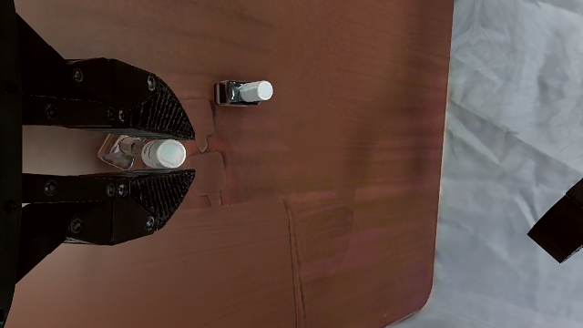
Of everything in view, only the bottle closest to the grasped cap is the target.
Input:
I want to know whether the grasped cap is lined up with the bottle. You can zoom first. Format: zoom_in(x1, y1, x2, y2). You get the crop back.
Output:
zoom_in(100, 120, 200, 220)
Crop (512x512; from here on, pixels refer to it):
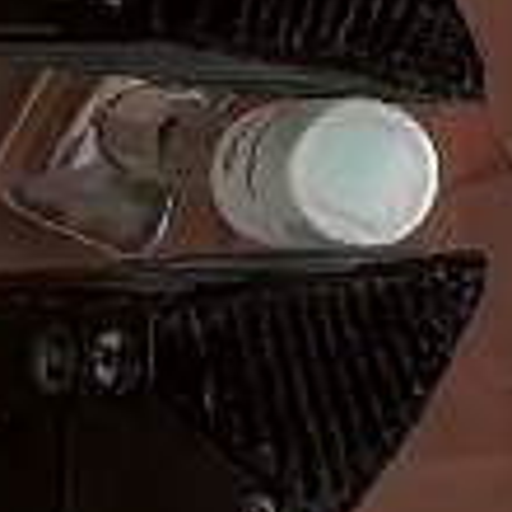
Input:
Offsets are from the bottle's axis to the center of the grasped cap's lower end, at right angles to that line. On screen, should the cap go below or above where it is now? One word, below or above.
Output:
above
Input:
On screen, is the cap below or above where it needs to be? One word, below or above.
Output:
below
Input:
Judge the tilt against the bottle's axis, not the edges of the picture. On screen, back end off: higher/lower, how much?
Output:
Higher, 4.8°
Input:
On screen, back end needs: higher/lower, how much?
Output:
Lower, 4.8°
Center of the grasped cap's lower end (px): (284, 175)
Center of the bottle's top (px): (192, 142)
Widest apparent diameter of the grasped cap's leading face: 145 px
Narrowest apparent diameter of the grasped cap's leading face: 139 px
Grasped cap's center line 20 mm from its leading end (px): (335, 174)
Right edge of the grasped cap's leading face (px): (354, 171)
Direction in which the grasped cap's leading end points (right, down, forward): [-0.60, -0.02, 0.80]
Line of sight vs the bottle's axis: 13.2°
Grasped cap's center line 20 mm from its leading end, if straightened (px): (337, 190)
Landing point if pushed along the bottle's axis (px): (208, 154)
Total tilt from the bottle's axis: 4.8°
